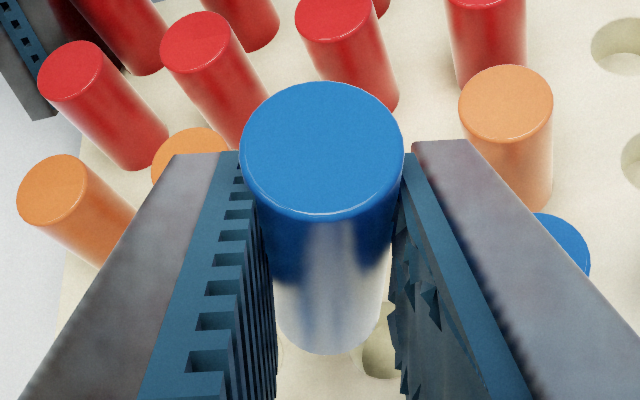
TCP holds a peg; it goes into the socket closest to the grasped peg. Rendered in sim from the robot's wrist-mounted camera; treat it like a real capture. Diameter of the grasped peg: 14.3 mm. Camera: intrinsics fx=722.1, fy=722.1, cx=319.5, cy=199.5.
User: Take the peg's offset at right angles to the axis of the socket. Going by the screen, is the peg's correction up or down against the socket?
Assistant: The correction is up on the screen.

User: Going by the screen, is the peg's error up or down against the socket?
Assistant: The error is down on the screen.

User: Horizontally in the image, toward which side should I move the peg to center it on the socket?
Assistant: The right.

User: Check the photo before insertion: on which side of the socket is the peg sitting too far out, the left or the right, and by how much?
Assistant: The left, 1.5 mm

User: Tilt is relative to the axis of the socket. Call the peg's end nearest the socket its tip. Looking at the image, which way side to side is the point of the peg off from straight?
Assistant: Left
